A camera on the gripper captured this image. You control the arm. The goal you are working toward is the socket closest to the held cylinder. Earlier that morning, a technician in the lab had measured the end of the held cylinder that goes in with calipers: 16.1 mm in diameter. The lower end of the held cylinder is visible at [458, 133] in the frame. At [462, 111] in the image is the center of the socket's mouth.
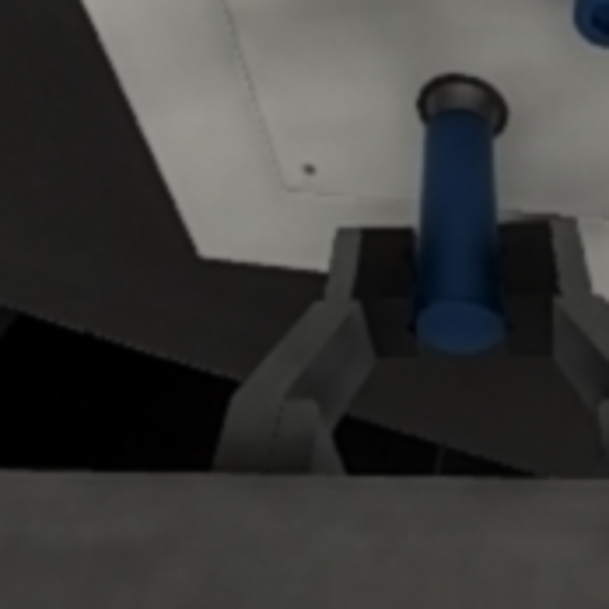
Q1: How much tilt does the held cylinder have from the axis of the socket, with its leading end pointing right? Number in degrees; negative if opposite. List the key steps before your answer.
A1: Leading end at [458, 133]
30 mm back along its center line: [458, 234]
If it were straight, that would be at [434, 233]
The difference has a component of 23.5 px right
At about 5.1 px/mm, that's 23.5 / 5.1 = 4.6 mm
Its back end leans asin(4.6 / 30) = 9° that way, so its leading end points left
Final answer: -9
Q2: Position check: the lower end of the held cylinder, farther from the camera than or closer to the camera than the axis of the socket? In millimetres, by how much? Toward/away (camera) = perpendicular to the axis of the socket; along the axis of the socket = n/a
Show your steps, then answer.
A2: Leading end at [458, 133], socket at [462, 111]
Gap along the axis ≈ 4.3 mm
Pushed straight in, it lands at [461, 121]
Its miss has a component of 9.9 px farther from the camera
Scale that way ≈ 3.14 px/mm
Offset = 9.9 / 3.14 = 3.2 mm
Final answer: farther, 3.2 mm
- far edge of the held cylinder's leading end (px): [452, 157]
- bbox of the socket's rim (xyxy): [427, 83, 498, 138]
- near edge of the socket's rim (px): [468, 83]
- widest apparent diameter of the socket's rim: 72 px
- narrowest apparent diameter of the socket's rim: 53 px
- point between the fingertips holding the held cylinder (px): [457, 238]
